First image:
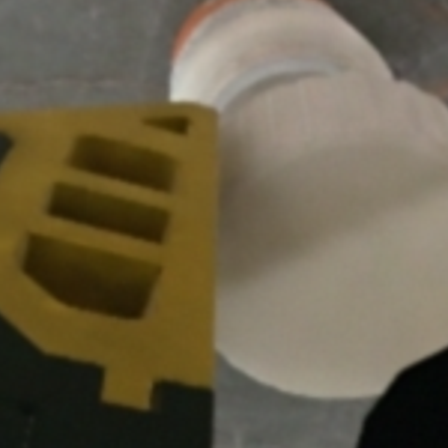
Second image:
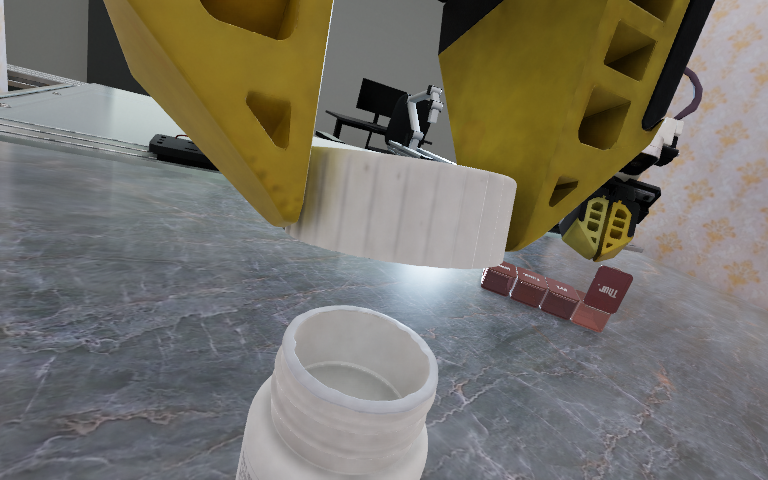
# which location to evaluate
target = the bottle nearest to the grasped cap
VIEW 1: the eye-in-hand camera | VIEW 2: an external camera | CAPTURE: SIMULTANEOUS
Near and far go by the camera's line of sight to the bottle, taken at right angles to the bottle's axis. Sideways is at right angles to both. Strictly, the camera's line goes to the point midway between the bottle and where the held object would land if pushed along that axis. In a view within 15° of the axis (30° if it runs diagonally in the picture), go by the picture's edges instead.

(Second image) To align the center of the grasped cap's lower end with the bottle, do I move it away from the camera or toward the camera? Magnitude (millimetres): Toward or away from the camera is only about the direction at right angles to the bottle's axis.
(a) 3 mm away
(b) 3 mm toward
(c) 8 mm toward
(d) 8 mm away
a
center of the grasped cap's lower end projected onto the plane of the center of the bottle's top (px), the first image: [315, 157]
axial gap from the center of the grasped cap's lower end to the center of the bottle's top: 27 mm
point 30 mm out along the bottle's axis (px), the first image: [324, 228]
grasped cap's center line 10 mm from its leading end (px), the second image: [400, 189]
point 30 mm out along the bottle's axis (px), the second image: [402, 224]

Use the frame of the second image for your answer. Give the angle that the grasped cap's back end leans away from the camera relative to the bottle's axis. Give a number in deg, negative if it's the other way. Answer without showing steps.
10

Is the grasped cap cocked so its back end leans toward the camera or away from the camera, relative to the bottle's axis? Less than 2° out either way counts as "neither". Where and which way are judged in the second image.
away
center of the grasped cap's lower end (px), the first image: [339, 212]
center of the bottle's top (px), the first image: [300, 164]
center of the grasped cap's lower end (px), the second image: [392, 240]
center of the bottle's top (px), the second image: [363, 347]
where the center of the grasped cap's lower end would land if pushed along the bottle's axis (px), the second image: [357, 352]
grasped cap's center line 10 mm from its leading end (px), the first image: [349, 254]
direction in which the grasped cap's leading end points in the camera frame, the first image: [-0.08, -0.50, 0.86]

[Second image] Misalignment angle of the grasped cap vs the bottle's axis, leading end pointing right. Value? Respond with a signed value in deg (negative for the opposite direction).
9
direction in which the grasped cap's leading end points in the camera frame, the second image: [-0.15, 0.98, 0.15]
